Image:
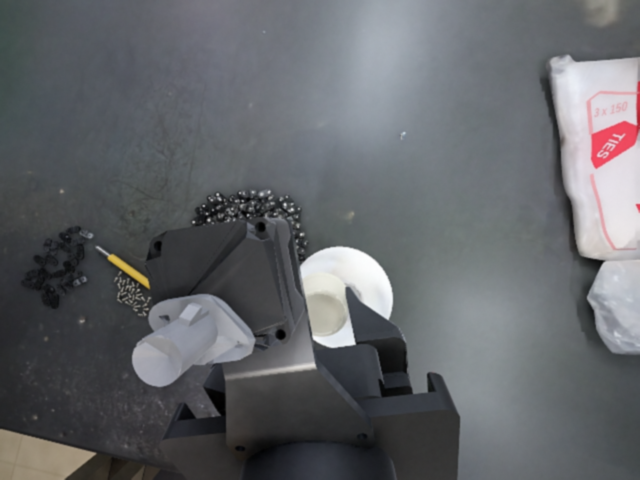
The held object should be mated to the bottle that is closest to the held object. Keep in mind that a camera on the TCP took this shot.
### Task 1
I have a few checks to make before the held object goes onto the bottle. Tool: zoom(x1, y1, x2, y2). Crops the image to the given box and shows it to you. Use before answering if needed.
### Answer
zoom(250, 230, 400, 380)
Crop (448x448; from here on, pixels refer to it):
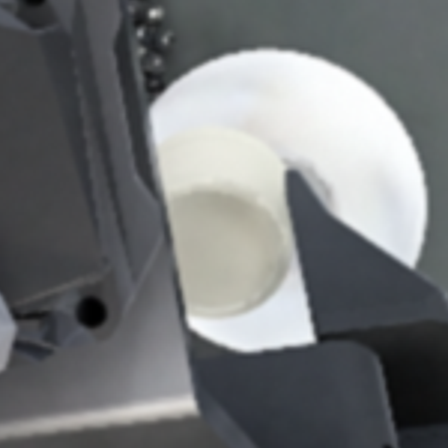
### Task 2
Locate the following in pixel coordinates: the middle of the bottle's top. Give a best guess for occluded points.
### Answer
(280, 214)
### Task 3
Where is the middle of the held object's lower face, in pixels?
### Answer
(214, 197)
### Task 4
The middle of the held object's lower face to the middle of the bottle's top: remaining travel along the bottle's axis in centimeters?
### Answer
Hard to tell when looking along the axis: about 0.00 to 2.10 cm. A look from the side would help.
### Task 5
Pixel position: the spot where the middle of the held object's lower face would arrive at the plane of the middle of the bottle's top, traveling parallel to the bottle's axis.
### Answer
(215, 193)
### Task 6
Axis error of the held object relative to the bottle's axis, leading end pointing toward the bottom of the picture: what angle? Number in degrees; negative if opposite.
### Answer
-22
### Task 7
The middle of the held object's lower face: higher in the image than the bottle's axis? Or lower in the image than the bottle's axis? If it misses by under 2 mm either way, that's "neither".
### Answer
Higher
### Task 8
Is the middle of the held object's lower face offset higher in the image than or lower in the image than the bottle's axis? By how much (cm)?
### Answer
0.54 cm higher
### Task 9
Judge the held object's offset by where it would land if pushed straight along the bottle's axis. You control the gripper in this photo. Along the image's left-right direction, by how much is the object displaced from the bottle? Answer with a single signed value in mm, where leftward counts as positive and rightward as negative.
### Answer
+17.0 mm
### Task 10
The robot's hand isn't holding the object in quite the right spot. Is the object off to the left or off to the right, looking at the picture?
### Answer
It's off to the left.
